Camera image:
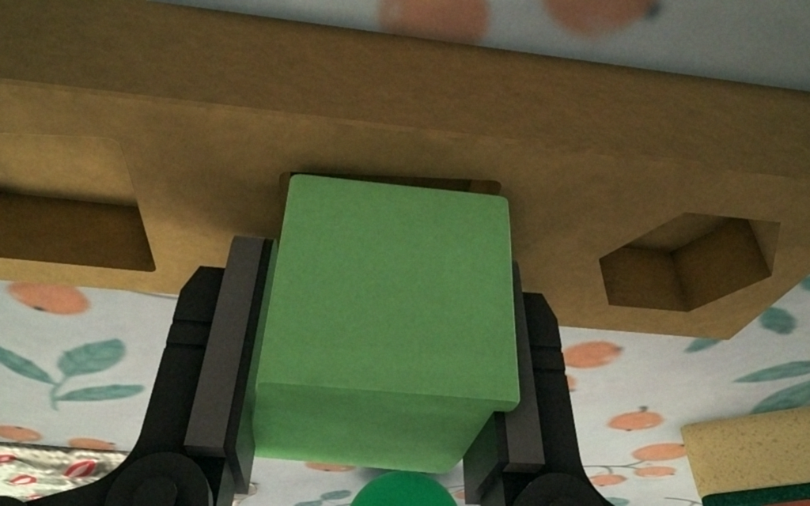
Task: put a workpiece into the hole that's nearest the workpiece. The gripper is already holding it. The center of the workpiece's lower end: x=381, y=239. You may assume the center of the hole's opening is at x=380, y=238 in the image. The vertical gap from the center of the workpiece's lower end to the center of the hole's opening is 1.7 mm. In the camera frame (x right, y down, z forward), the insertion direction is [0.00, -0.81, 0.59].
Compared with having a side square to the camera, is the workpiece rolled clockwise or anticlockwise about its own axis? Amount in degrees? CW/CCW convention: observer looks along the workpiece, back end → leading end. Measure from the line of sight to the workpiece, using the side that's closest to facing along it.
11° clockwise

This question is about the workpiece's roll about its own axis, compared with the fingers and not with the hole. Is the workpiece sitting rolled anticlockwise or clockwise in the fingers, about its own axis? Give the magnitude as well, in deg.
7° clockwise

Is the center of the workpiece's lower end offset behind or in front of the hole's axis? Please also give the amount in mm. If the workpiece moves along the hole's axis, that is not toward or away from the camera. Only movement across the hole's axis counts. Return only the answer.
1.7 mm in front

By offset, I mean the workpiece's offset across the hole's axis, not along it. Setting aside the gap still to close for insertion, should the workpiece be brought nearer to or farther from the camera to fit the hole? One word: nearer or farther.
farther

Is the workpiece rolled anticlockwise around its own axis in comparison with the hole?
No

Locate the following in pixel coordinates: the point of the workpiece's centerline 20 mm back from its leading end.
x=378, y=331

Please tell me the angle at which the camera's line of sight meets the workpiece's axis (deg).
54

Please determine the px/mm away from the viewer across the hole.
3.1

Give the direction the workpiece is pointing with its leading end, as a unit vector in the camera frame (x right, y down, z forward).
[0.01, -0.82, 0.58]

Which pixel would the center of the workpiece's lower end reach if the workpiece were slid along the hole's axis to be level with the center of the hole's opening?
x=382, y=232
